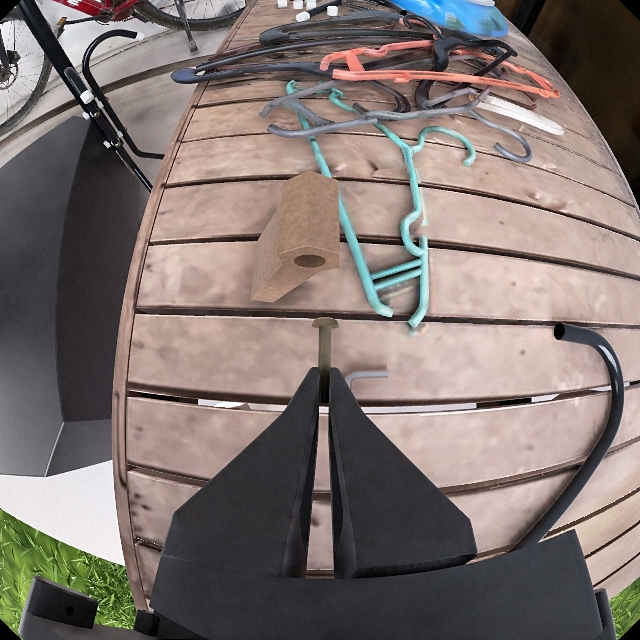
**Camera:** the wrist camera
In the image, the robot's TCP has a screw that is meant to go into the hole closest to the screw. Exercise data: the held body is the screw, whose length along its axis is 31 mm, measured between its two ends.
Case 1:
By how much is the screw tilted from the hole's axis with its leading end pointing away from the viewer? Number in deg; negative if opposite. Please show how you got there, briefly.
If it were straight, the screw would be seen about 77° from end-on
It's seen about 78° from end-on
Its back end leans 78 - 77 = 1° away from the viewer, so its leading end points toward the viewer
Answer: -1
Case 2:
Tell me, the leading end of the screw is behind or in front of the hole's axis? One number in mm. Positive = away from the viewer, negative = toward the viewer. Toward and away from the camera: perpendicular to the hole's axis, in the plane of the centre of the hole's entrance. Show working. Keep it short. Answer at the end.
Leading end at (325, 318), hole at (309, 261)
Gap along the axis ≈ 21.6 mm
Pushed straight in, it lands at (325, 264)
Its miss has a component of 3.3 px away from the viewer
Scale that way ≈ 1.04 px/mm
Offset = 3.3 / 1.04 = 3.2 mm
Answer: 3.2
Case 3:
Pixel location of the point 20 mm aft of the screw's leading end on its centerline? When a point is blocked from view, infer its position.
(324, 372)
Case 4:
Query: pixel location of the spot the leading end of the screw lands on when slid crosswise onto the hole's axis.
(308, 316)
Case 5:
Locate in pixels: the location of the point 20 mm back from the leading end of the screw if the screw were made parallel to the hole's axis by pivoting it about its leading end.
(325, 372)
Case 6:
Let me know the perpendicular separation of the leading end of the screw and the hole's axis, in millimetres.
7.0
